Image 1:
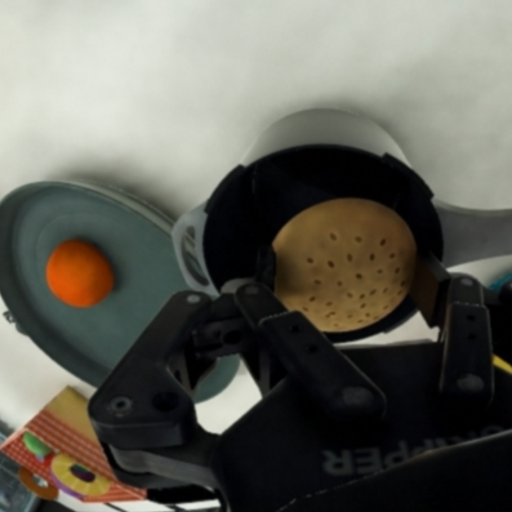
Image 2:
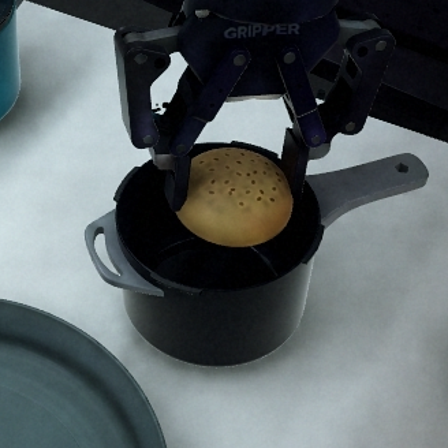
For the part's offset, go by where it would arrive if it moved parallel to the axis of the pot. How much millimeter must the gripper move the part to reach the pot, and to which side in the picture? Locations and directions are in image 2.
7.8 mm to the left

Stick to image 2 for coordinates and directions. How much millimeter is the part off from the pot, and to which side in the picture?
7.8 mm to the right

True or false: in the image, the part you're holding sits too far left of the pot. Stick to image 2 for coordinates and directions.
False

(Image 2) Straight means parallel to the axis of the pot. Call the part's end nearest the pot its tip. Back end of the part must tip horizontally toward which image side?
Left

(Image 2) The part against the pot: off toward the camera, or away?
away
